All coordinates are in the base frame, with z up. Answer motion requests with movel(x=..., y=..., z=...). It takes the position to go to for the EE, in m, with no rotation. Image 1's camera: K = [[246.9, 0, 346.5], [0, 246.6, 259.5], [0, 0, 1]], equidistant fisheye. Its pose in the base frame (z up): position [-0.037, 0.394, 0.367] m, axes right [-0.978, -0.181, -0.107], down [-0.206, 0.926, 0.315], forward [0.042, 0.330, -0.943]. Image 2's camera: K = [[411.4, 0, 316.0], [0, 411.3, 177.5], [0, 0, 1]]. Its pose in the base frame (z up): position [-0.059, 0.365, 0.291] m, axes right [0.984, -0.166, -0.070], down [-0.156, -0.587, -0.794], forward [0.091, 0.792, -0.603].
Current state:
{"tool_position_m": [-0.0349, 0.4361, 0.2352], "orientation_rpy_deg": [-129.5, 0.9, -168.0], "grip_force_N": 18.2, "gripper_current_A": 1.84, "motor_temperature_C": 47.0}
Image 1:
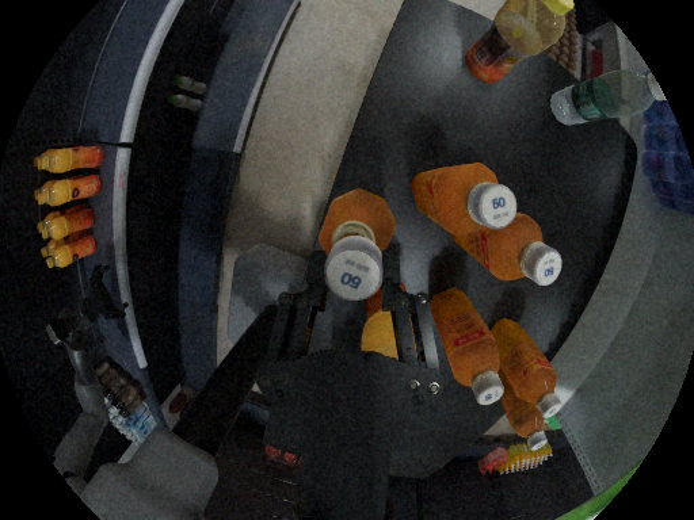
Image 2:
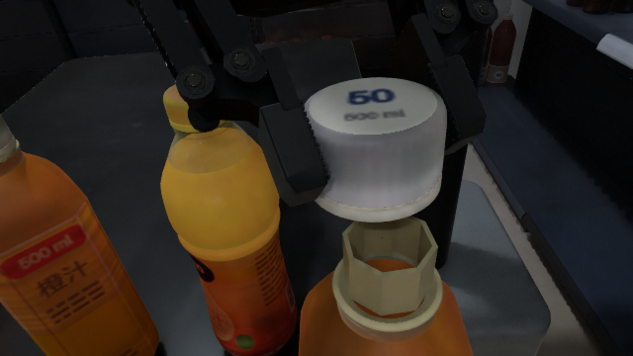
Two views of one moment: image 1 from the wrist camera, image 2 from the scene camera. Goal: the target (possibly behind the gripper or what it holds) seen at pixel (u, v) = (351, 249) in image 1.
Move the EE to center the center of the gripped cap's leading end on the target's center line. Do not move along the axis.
movel(x=-0.0301, y=0.4359, z=0.2352)
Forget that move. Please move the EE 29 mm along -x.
movel(x=-0.0639, y=0.4361, z=0.2352)
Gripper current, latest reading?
1.84 A
